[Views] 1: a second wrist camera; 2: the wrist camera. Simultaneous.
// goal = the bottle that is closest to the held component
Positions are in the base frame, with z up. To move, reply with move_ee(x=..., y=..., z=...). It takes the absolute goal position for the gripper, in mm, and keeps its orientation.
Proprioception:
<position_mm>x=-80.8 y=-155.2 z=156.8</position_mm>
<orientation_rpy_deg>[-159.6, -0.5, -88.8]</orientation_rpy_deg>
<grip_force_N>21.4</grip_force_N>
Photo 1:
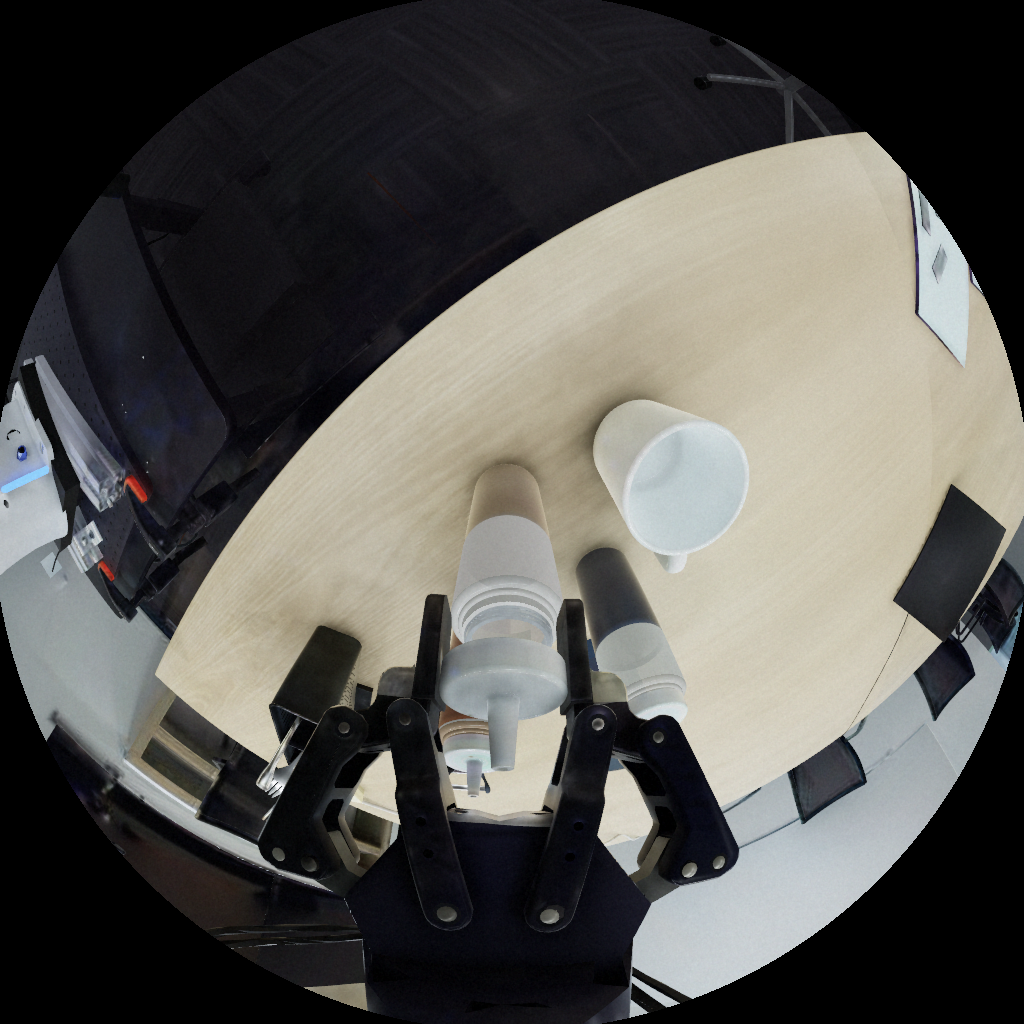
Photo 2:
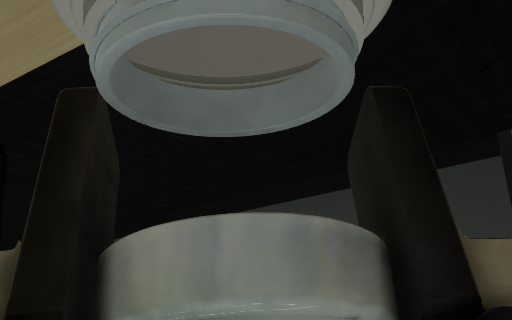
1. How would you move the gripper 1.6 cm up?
move_ee(x=-80.8, y=-155.2, z=172.8)
